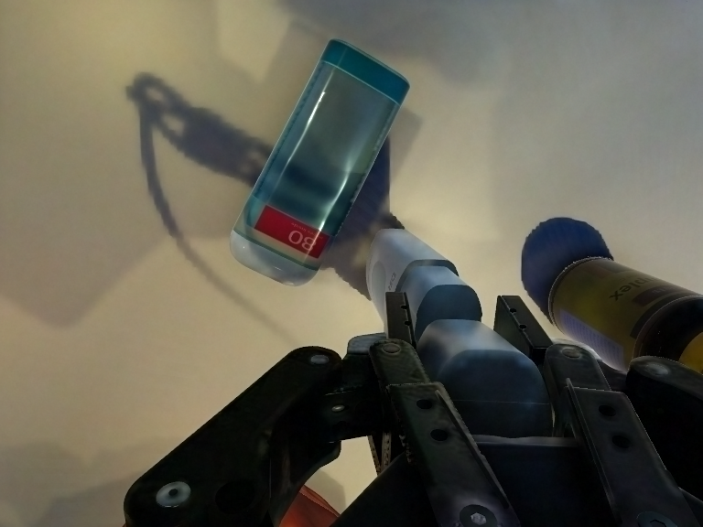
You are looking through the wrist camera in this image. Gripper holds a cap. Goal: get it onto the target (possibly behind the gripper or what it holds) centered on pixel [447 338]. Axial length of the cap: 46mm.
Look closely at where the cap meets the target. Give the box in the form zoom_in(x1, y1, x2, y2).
zoom_in(280, 210, 590, 520)
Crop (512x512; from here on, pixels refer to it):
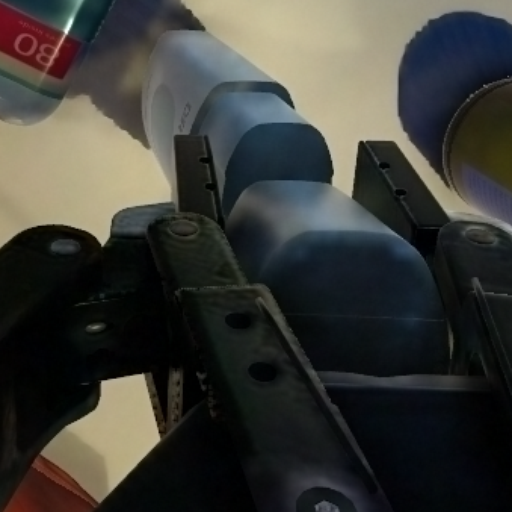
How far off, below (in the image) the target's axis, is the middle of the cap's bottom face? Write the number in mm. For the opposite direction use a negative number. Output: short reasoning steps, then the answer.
Leading end at (287, 295), target at (276, 211)
Gap along the axis ≈ 20.4 mm
Pushed straight on, it lands at (257, 250)
Its miss has a component of 37.7 px down in the image
Scale that way ≈ 4.31 px/mm
Offset = 37.7 / 4.31 = 8.7 mm
So: 8.7
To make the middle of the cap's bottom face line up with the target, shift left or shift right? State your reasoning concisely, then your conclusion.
Leading end at (287, 295), target at (276, 211)
Gap along the axis ≈ 20.4 mm
Pushed straight on, it lands at (257, 250)
Its miss has a component of 17.0 px left
Scale that way ≈ 4.49 px/mm
Offset = 17.0 / 4.49 = 3.8 mm
So: Right
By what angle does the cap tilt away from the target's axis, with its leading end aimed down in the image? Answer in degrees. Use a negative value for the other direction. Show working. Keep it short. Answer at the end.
Leading end at (287, 295)
30 mm back along its center line: (322, 353)
If it were straight, that would be at (348, 387)
The difference has a component of 32.8 px up in the image
At about 5.66 px/mm, that's 32.8 / 5.66 = 5.8 mm
Its tail end leans asin(5.8 / 30) = 11° that way, so its leading end points down in the image
So: 11
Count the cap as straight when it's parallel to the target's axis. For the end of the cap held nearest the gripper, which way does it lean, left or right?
left
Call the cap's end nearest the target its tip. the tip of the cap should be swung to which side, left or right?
left
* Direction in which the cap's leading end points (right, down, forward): [0.03, -0.05, 1.00]
